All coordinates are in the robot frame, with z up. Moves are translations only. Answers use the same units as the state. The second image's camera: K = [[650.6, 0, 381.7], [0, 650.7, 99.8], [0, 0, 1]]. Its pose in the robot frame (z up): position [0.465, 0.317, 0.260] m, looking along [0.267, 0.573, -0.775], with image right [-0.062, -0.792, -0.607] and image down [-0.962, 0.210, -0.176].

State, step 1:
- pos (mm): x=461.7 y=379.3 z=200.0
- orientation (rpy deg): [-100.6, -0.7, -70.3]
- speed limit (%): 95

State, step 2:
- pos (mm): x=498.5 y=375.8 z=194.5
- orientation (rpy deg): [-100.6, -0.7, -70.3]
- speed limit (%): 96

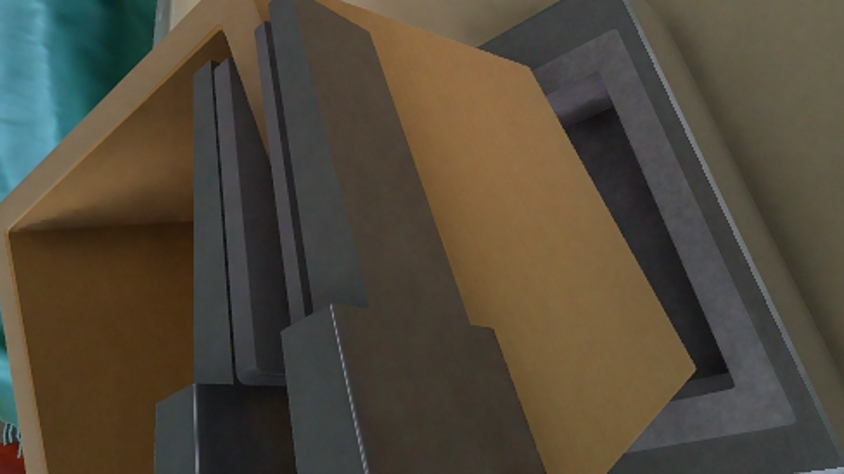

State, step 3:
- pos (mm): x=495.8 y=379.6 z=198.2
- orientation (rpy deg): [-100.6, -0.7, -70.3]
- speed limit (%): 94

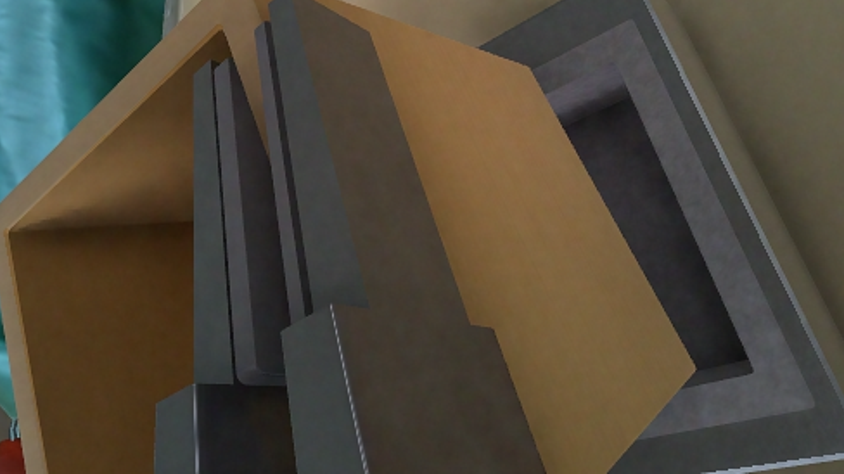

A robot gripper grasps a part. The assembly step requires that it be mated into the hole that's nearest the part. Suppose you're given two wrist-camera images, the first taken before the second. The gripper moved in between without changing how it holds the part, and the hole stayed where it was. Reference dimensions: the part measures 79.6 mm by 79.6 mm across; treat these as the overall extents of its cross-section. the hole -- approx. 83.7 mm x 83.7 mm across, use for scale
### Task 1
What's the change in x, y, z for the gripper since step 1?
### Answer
x=34.1 y=0.3 z=-1.8

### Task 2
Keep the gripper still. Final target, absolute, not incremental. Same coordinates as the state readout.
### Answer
x=495.8 y=379.6 z=198.2
